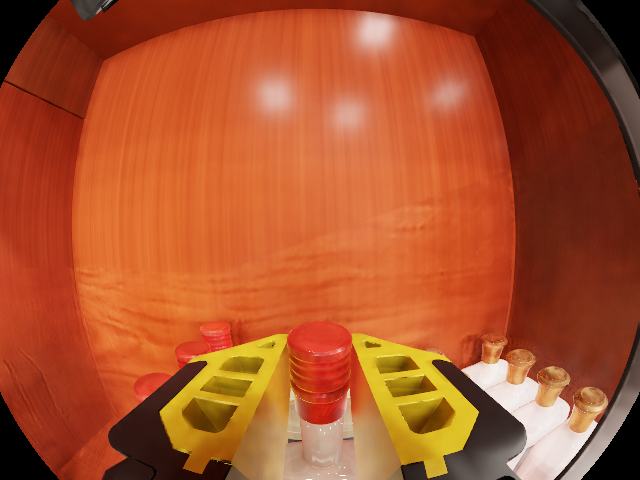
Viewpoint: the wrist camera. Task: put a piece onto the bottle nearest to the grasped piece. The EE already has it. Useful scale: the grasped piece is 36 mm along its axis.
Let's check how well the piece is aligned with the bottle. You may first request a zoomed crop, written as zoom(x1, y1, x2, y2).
zoom(240, 280, 420, 460)
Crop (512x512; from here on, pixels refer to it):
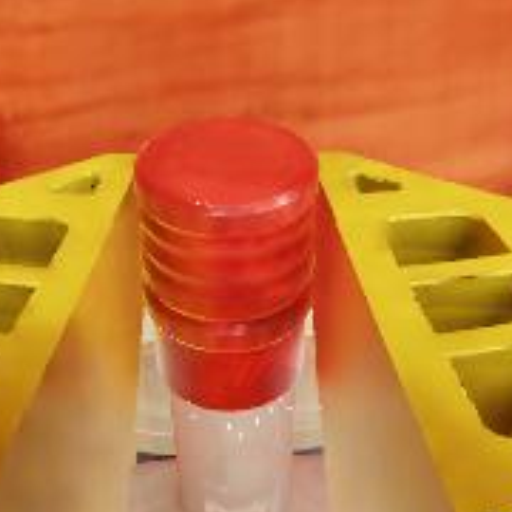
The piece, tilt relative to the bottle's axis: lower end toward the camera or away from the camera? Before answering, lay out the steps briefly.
Lower end at [230, 361]
30 mm back along its center line: [226, 200]
If it were straight, that would be at [224, 187]
The difference has a component of 12.2 px toward the camera
At about 3.56 px/mm, that's 12.2 / 3.56 = 3.4 mm
Its back end leans asin(3.4 / 30) = 7° that way, so its lower end points away from the camera
So: Away
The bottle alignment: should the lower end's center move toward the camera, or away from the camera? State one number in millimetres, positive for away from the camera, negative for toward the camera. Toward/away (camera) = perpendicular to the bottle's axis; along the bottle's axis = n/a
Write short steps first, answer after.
Lower end at [230, 361], bottle at [231, 370]
Gap along the axis ≈ 1.5 mm
Pushed straight on, it lands at [230, 368]
Its miss has a component of 1.5 px away from the camera
Scale that way ≈ 4.26 px/mm
Offset = 1.5 / 4.26 = 0.4 mm
So: -0.4
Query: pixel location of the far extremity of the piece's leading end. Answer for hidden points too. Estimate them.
[228, 315]
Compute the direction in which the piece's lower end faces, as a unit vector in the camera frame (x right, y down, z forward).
[0.02, 0.99, 0.15]
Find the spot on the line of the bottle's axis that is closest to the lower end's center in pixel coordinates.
[231, 362]
